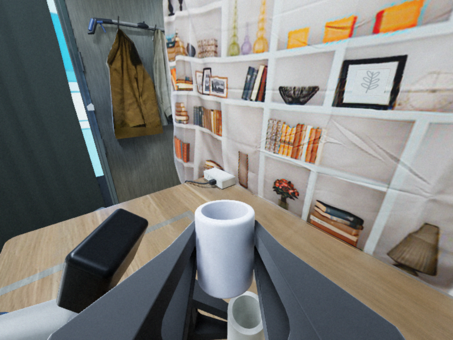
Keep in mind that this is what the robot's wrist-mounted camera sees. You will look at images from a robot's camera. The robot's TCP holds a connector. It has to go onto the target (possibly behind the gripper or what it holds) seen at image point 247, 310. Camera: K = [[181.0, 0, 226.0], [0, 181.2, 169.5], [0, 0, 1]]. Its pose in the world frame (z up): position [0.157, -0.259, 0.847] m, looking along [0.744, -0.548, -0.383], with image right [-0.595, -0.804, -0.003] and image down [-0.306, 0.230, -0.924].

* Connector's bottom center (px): x=225, y=275
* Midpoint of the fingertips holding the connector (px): x=224, y=227
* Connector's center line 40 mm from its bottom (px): x=224, y=213
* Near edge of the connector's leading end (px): x=222, y=299
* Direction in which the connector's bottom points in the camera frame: [0.01, 0.98, 0.18]
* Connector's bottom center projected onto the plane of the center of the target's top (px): x=225, y=307
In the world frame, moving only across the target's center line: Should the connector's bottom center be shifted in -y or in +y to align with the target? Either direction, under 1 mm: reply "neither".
-y
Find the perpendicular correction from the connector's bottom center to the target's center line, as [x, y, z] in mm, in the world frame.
[-10.2, -10.2, 0.0]
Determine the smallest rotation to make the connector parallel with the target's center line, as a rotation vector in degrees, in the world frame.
[-7, -10, 0]
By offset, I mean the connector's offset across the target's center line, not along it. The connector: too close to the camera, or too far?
Too far
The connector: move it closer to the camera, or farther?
Closer
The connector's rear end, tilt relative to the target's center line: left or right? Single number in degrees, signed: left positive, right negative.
1
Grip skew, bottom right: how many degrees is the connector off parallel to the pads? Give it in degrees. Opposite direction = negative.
0
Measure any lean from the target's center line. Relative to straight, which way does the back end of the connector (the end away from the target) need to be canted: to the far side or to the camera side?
Camera side
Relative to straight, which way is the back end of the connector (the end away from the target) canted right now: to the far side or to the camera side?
Far side
